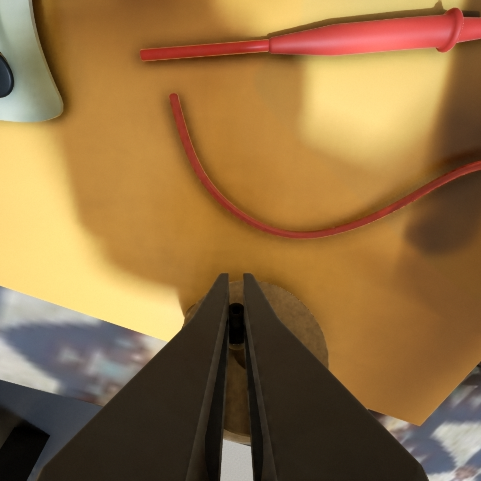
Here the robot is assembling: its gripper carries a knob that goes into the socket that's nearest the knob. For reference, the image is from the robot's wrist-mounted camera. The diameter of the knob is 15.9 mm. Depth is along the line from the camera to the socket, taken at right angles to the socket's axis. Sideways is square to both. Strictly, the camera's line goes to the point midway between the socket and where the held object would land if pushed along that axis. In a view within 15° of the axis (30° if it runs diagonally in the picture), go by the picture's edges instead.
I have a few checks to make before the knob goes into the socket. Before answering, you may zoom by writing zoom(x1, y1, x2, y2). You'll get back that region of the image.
zoom(160, 270, 320, 430)
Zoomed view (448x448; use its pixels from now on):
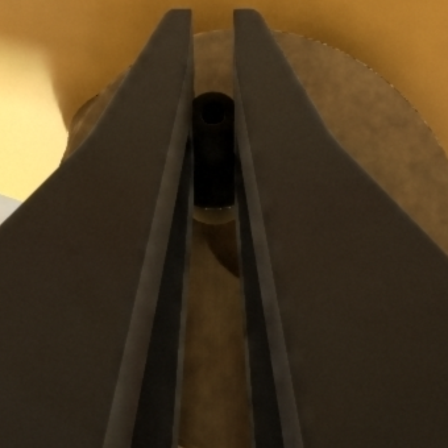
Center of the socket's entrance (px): [268, 214]
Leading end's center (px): [215, 190]
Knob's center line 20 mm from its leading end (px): [213, 116]
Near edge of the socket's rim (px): [237, 277]
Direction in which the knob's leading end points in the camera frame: [0.01, 0.70, 0.72]
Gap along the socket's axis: 3.3 mm
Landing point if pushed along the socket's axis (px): [211, 198]
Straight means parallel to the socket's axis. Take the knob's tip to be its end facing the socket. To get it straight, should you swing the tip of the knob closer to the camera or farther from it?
farther
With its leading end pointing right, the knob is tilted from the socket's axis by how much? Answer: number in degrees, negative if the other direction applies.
12
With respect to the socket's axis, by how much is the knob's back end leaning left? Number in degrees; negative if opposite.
12
